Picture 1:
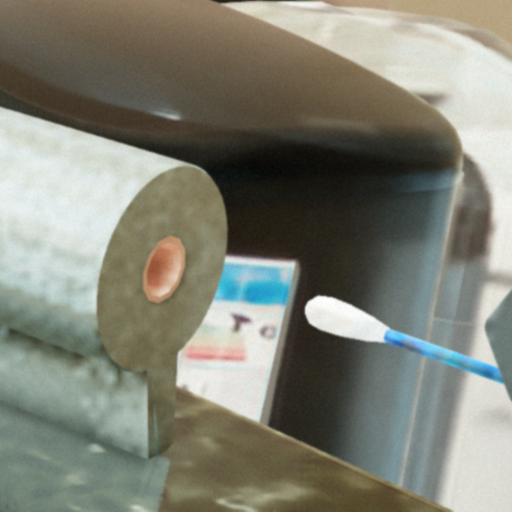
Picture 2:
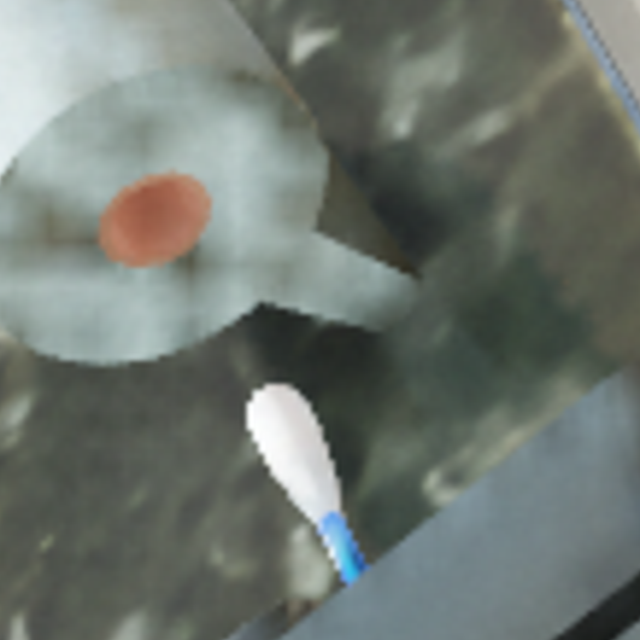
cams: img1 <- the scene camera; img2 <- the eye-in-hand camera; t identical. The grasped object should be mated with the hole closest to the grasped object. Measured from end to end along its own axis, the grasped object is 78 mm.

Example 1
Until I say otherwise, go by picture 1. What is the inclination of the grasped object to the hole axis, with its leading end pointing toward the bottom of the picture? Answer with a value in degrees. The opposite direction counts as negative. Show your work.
Leading end at (308, 307)
30 mm back along its center line: (456, 359)
If it were straight, that would be at (463, 358)
The difference has a component of 2.9 px toward the bottom of the picture
At about 6.23 px/mm, that's 2.9 / 6.23 = 0.5 mm
Its back end leans asin(0.5 / 30) = 1° that way, so its leading end points toward the top of the picture
Answer: -1
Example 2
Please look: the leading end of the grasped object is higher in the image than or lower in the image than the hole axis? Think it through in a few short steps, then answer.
Leading end at (308, 307), hole at (164, 269)
Gap along the axis ≈ 29.7 mm
Pushed straight in, it lands at (168, 260)
Its miss has a component of 9.6 px toward the top of the picture
Scale that way ≈ 5.66 px/mm
Offset = 9.6 / 5.66 = 1.7 mm
Answer: higher
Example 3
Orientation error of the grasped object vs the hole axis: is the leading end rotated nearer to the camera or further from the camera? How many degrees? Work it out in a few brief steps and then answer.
Leading end at (308, 307)
30 mm back along its center line: (456, 359)
If it were straight, that would be at (463, 358)
The difference has a component of 5.6 px nearer to the camera
At about 2.67 px/mm, that's 5.6 / 2.67 = 2.1 mm
Its back end leans asin(2.1 / 30) = 4° that way, so its leading end points further from the camera
Answer: 4° further
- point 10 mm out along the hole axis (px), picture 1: (209, 284)
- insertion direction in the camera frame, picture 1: [-0.79, -0.25, 0.55]
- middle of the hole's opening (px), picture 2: (155, 220)
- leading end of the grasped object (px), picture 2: (267, 393)
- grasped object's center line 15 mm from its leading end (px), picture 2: (323, 508)
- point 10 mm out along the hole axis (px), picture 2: (191, 279)
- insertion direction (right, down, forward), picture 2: [-0.44, -0.59, 0.68]
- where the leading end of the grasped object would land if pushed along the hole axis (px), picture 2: (153, 207)
